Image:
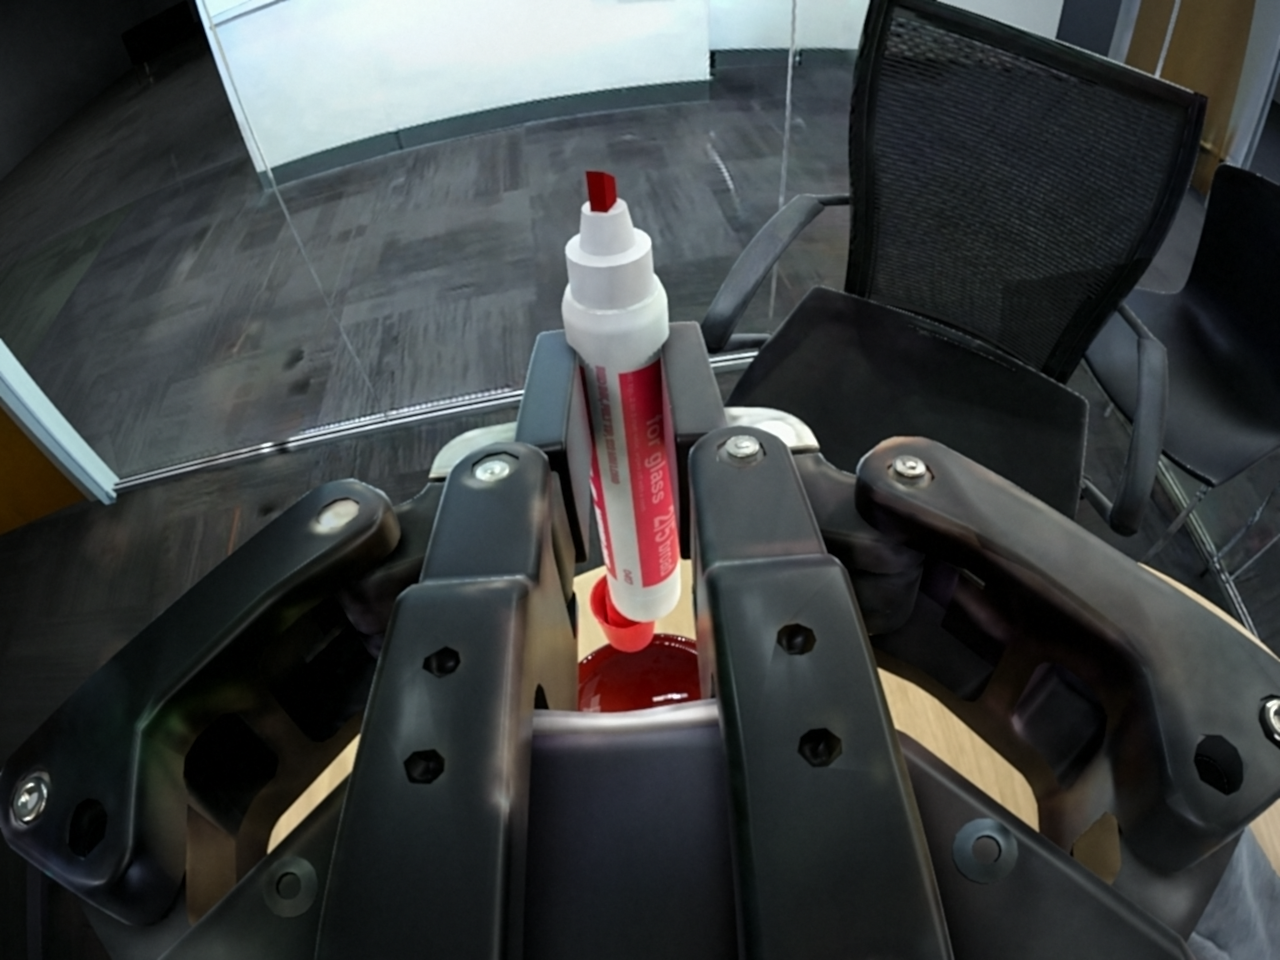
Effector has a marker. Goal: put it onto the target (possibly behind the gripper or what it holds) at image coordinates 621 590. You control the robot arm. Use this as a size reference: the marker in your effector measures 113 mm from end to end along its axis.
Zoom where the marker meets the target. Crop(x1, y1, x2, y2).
crop(580, 530, 720, 670)
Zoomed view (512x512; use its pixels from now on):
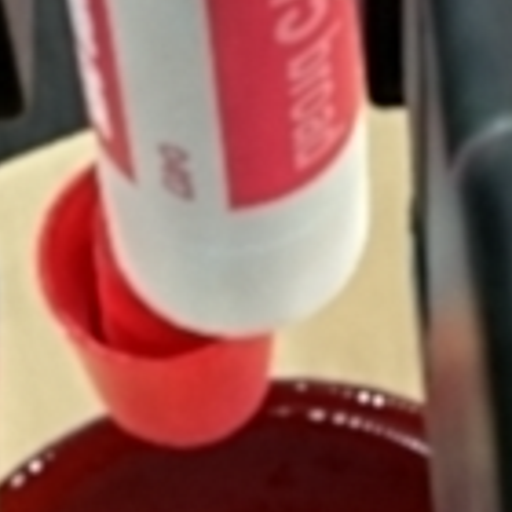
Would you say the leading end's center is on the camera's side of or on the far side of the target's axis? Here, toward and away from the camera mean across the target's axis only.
camera's side
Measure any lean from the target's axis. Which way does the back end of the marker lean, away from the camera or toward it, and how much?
Away from the camera, 4 degrees.
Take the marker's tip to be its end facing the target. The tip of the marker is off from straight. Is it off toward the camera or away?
toward
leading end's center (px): x=240, y=228
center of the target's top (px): x=151, y=219
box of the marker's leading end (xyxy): [114, 122, 366, 339]
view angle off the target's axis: 27 deg
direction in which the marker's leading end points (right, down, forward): [0.06, 0.65, 0.76]
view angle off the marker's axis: 30 deg
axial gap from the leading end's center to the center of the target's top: 2.9 mm
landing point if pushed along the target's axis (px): x=242, y=246
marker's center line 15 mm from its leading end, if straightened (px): x=225, y=128
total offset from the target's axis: 7.1 mm
